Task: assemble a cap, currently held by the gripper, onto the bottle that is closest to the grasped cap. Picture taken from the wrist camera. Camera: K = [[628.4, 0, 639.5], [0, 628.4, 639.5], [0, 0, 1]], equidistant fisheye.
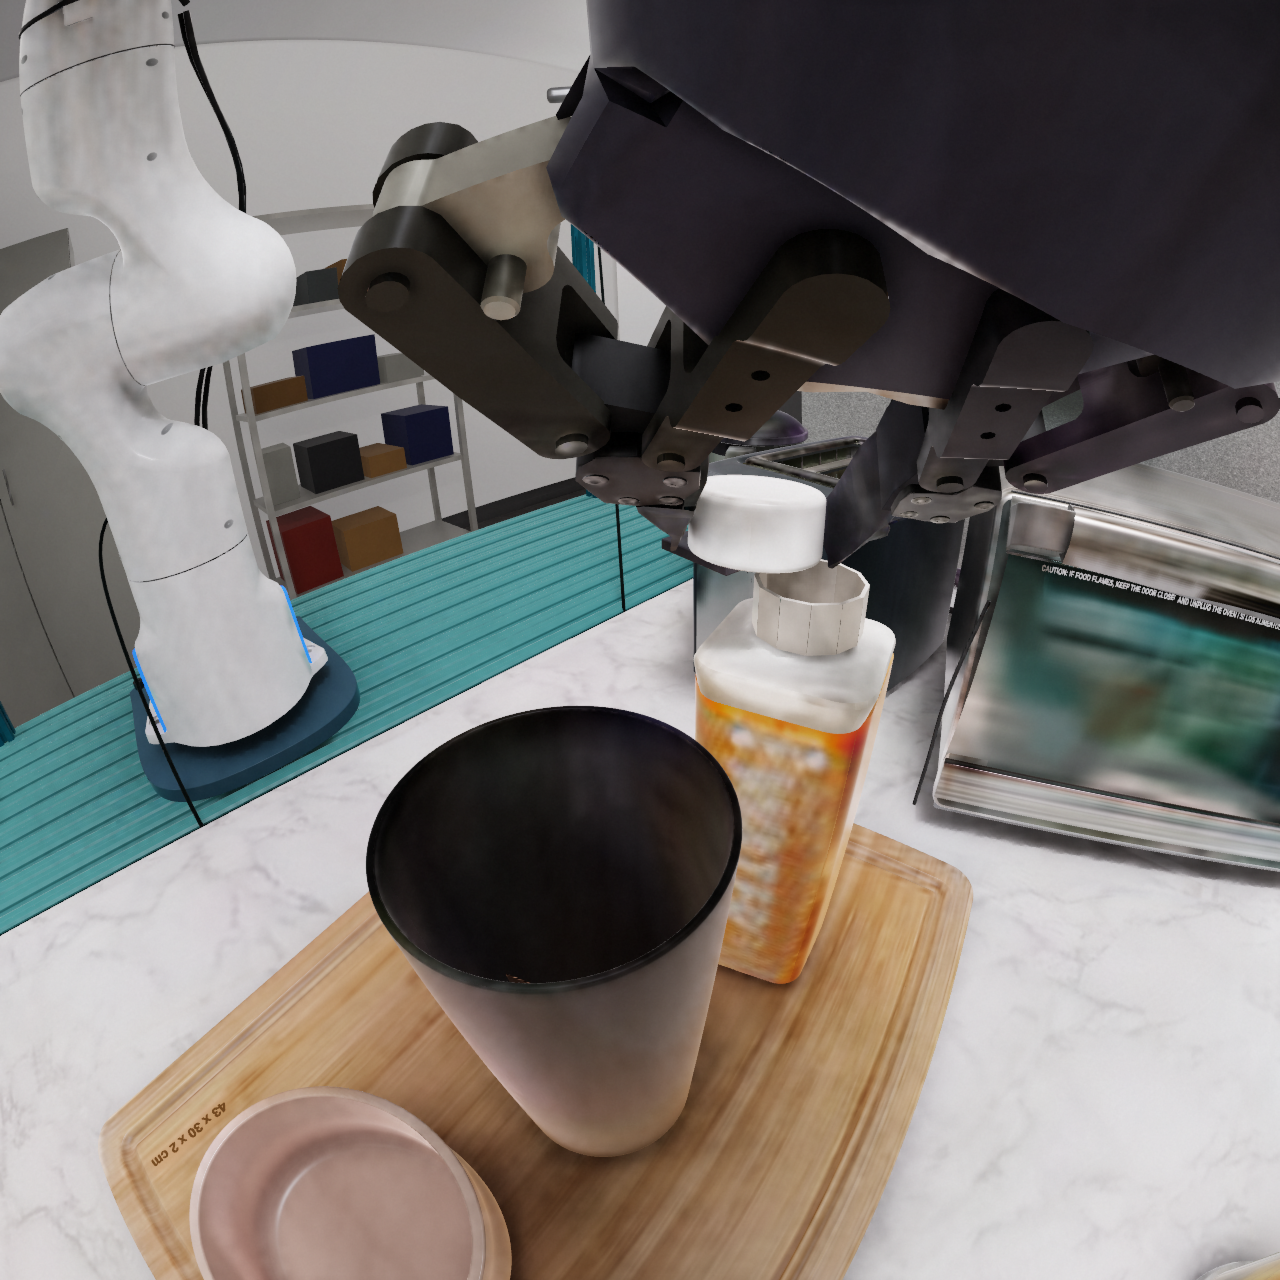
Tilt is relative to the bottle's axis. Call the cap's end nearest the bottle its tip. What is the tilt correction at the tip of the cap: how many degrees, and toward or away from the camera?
5° away from the camera
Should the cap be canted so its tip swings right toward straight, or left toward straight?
Right
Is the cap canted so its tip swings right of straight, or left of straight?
Left
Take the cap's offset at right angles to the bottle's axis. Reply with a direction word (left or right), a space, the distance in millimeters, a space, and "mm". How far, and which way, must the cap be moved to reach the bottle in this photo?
right 18.7 mm
